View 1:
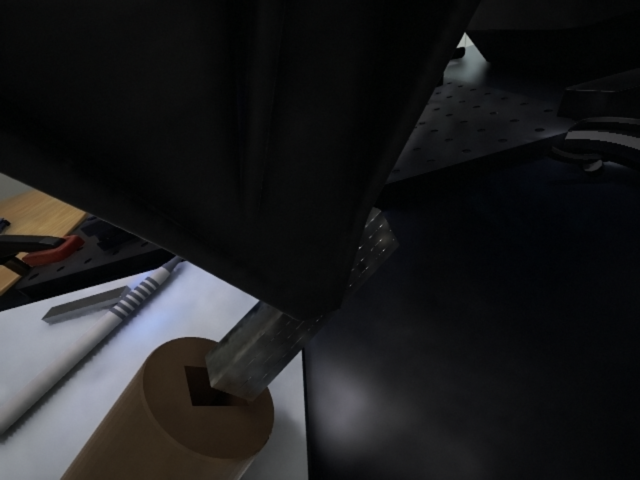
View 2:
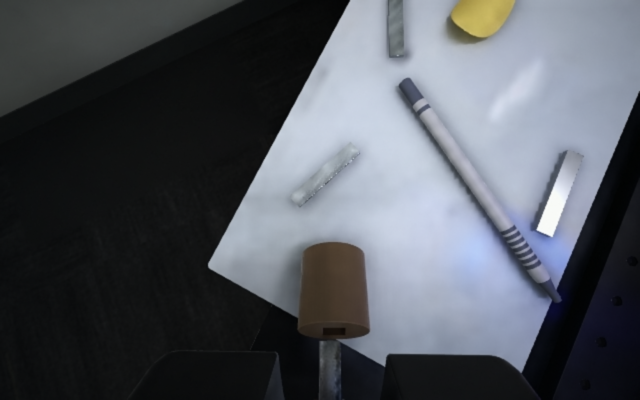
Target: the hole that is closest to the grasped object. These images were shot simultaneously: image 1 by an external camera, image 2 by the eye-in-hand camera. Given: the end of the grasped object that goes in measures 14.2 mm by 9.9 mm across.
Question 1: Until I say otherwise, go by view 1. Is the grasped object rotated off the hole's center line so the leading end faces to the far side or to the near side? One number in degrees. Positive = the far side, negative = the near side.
-7
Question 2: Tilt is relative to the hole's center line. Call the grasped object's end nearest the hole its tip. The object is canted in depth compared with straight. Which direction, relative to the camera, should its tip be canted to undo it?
Away from the camera
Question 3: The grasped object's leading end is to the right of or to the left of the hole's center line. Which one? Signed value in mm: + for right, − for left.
1.4
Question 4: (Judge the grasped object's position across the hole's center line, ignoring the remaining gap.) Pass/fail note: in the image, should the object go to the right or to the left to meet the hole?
To the left
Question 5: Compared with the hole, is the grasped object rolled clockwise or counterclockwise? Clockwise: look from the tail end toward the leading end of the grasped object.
Clockwise
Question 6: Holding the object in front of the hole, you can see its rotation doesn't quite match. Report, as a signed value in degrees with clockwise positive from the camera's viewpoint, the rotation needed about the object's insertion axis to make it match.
-4 degrees
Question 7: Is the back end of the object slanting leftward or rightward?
It slants rightward.
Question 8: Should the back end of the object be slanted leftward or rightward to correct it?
It should be slanted leftward.
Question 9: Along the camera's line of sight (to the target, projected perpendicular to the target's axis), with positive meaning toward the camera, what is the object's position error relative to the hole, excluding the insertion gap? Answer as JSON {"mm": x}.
{"mm": 1.7}
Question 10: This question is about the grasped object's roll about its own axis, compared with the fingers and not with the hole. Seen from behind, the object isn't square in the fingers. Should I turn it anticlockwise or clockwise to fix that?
anticlockwise
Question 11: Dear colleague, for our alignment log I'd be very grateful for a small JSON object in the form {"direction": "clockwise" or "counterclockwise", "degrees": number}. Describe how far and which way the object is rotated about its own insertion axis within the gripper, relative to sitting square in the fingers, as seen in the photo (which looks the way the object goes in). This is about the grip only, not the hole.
{"direction": "clockwise", "degrees": 2}
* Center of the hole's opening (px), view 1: (216, 386)
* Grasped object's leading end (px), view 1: (228, 379)
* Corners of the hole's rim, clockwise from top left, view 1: (183, 365), (235, 370), (248, 405), (191, 406)
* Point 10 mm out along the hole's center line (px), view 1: (238, 356)
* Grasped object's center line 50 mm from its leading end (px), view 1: (360, 242)
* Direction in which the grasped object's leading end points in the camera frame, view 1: [-0.70, 0.71, -0.10]
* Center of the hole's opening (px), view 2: (333, 331)
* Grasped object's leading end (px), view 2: (329, 340)
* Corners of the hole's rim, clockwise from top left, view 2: (321, 327), (345, 327), (345, 335), (322, 335)
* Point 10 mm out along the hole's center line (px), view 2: (333, 353)
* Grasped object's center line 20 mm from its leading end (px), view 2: (329, 386)
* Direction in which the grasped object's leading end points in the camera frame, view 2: [0.01, -0.90, 0.43]
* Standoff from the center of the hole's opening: 4.3 mm
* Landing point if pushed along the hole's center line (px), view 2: (329, 331)
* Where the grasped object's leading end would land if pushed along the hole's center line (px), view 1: (218, 393)
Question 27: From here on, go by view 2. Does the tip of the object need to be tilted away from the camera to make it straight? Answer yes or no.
yes
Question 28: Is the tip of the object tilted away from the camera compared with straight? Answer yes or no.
no
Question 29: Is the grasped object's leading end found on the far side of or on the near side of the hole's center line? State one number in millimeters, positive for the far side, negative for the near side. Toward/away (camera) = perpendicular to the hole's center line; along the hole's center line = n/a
-0.1
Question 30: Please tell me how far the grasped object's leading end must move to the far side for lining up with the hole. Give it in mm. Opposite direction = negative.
0.1
